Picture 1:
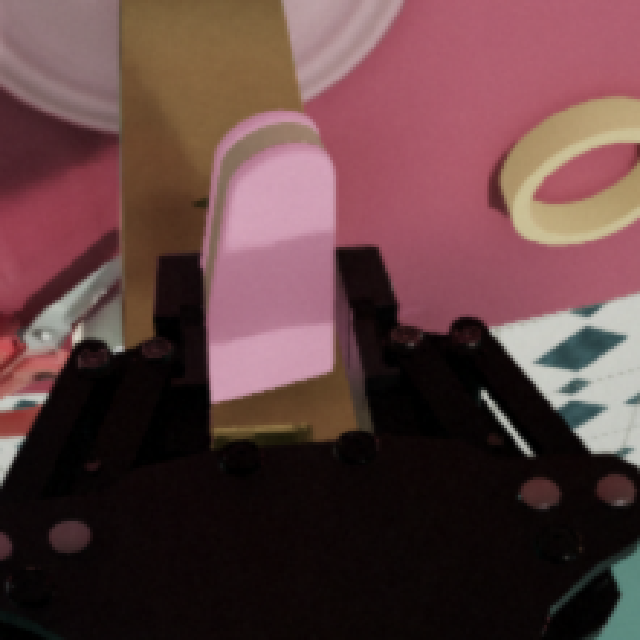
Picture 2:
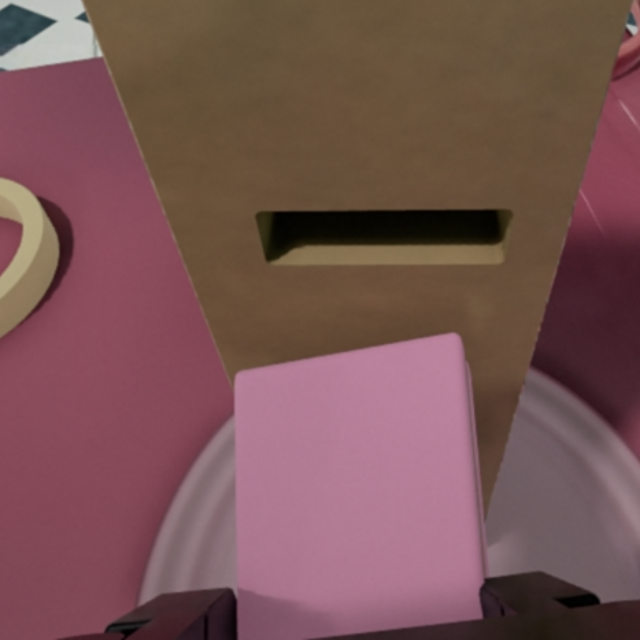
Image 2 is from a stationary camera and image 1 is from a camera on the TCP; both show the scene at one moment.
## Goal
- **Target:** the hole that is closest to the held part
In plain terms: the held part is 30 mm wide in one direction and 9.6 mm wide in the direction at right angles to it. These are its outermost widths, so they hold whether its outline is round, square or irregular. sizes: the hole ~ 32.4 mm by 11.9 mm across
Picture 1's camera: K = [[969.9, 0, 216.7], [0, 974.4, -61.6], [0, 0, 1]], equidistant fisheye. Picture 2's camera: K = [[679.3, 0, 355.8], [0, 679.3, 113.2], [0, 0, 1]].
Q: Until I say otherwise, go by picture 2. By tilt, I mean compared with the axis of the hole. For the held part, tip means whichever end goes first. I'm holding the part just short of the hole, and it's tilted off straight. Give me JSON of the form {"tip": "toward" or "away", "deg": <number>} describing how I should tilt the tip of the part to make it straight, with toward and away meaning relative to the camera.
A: {"tip": "toward", "deg": 2}
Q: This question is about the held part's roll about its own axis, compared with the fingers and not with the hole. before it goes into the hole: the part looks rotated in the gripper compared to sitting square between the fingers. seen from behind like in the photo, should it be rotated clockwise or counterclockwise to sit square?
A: clockwise
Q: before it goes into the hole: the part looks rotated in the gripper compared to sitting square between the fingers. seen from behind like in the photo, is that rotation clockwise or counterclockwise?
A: counterclockwise
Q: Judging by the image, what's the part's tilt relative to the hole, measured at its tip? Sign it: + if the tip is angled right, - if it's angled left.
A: -4°
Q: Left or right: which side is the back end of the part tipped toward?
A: Right
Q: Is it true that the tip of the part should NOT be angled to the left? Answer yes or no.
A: yes
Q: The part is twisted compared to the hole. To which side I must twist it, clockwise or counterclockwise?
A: Clockwise
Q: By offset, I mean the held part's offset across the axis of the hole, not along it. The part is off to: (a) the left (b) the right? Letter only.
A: a
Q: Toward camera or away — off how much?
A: 14 mm away from the camera.
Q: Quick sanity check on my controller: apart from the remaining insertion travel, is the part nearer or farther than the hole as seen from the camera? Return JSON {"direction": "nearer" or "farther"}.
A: {"direction": "farther"}
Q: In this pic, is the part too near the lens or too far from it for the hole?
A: Too far
